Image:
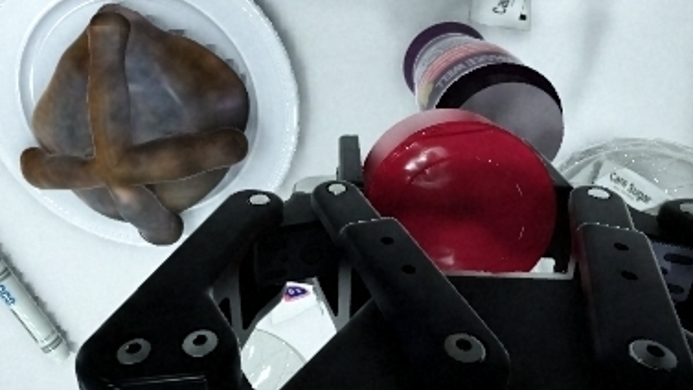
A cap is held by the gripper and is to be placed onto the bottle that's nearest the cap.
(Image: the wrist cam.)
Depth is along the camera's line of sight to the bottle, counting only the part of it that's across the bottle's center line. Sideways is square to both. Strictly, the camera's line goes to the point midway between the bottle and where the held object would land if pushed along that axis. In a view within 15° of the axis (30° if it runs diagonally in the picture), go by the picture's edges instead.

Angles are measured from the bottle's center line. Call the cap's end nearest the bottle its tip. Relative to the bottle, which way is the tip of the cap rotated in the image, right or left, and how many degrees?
Left, 6 degrees
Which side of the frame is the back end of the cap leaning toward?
Right
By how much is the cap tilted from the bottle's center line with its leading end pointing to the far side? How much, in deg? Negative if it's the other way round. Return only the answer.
9
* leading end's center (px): [441, 191]
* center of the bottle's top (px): [504, 137]
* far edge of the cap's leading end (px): [484, 256]
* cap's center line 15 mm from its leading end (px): [453, 208]
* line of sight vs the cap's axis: 21 degrees
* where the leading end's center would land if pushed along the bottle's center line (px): [421, 139]
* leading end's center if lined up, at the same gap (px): [546, 189]
